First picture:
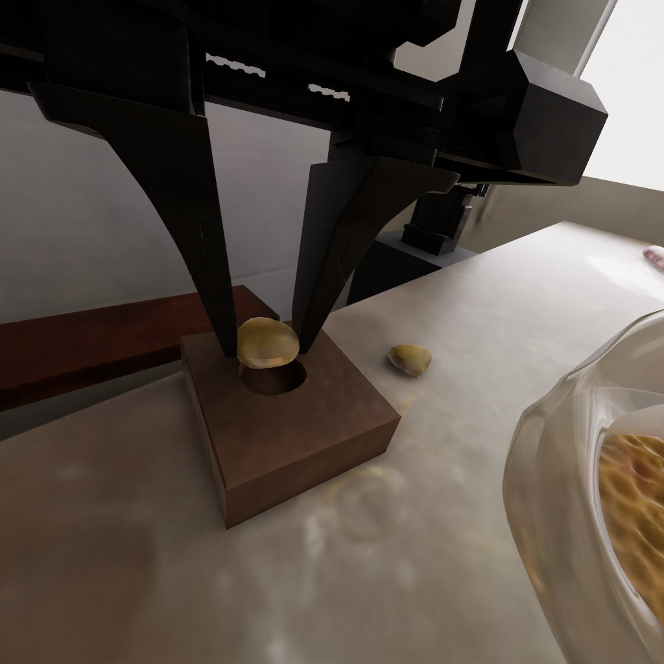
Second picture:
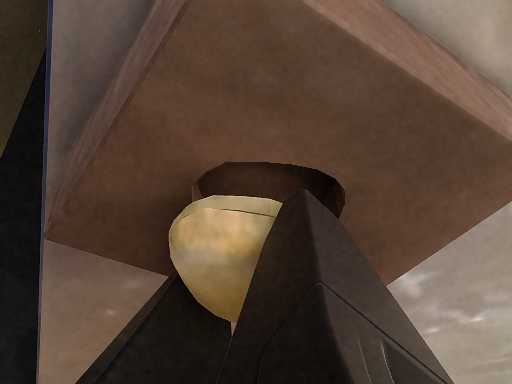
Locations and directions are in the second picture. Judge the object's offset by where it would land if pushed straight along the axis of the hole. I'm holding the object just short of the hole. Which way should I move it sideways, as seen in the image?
Right.

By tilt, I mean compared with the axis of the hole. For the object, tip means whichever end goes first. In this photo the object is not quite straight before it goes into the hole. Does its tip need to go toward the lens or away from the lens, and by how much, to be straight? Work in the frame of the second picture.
Toward the lens, 7°

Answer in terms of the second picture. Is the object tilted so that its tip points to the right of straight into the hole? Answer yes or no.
yes

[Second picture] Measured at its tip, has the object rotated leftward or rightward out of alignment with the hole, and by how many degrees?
Rightward, 6°
